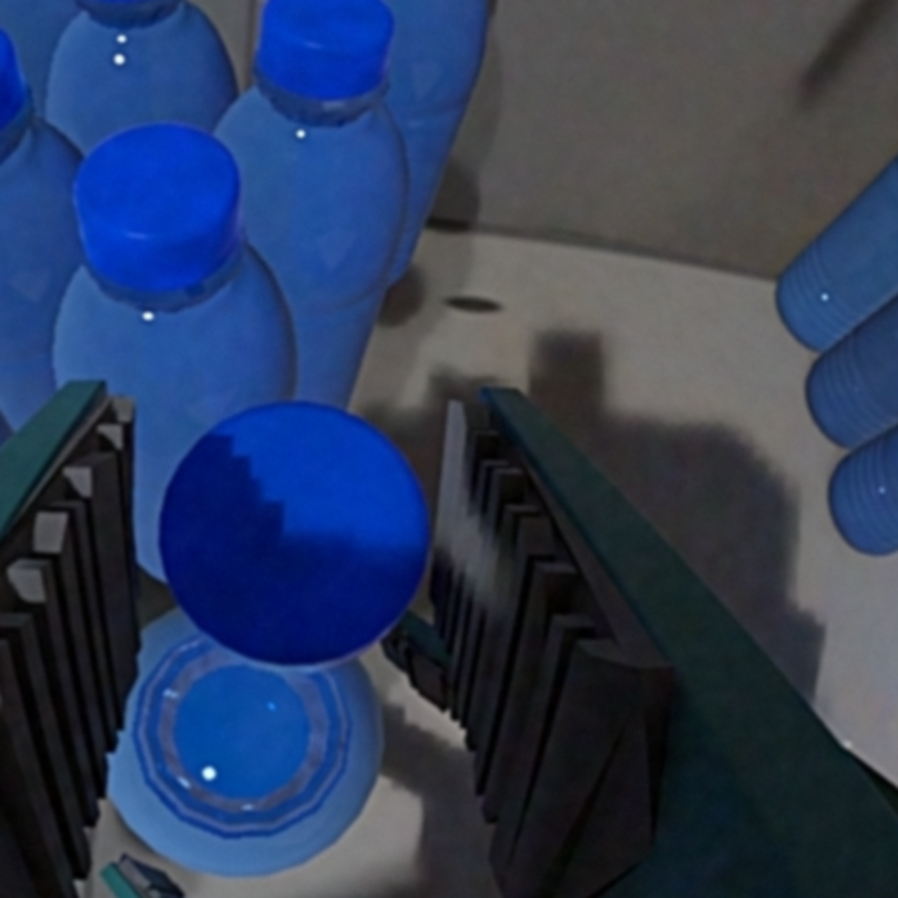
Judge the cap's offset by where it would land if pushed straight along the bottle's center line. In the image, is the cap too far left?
No
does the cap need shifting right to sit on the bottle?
no
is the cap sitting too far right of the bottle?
yes
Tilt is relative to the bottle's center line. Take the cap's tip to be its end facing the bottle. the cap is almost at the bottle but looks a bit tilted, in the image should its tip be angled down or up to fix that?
its tip should be angled down.
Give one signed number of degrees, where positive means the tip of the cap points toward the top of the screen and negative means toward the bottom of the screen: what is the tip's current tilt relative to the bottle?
4
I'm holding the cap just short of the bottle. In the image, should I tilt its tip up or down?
Down
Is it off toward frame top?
Yes
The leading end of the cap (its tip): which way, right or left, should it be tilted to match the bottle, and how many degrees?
Left, 4°
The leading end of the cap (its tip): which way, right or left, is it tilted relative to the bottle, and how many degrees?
Right, 4°
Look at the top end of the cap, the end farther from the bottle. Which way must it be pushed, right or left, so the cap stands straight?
Right
